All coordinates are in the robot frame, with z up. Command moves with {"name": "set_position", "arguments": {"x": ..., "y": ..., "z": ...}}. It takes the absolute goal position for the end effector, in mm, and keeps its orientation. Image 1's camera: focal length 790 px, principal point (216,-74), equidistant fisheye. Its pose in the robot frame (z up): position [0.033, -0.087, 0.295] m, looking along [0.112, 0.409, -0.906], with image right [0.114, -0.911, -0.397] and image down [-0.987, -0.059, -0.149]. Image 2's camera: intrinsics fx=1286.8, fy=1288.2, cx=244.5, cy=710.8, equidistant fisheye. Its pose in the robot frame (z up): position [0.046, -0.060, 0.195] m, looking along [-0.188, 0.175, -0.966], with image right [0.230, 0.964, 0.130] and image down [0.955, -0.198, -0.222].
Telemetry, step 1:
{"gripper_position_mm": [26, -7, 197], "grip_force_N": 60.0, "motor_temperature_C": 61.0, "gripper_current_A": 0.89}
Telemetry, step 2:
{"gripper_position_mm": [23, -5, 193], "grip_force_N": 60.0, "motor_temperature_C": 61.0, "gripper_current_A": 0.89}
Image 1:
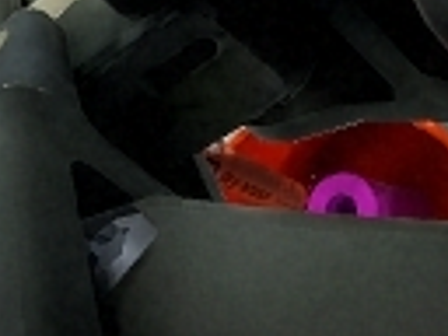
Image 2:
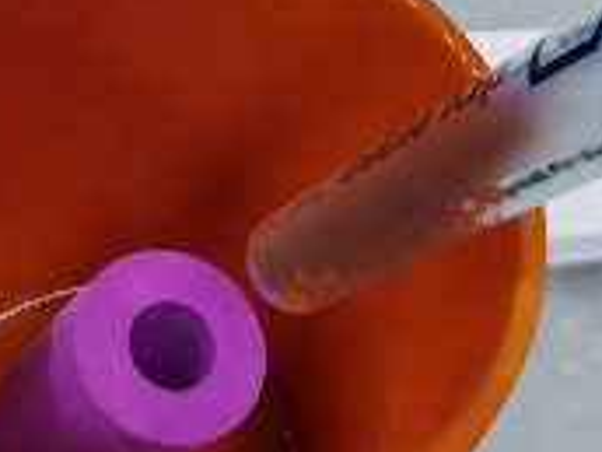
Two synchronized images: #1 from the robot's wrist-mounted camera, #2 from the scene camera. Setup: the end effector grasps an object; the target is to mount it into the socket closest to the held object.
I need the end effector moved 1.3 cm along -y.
{"name": "set_position", "arguments": {"x": 23, "y": -18, "z": 193}}
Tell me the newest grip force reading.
60.0 N
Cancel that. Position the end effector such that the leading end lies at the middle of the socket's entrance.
{"name": "set_position", "arguments": {"x": 16, "y": -13, "z": 167}}
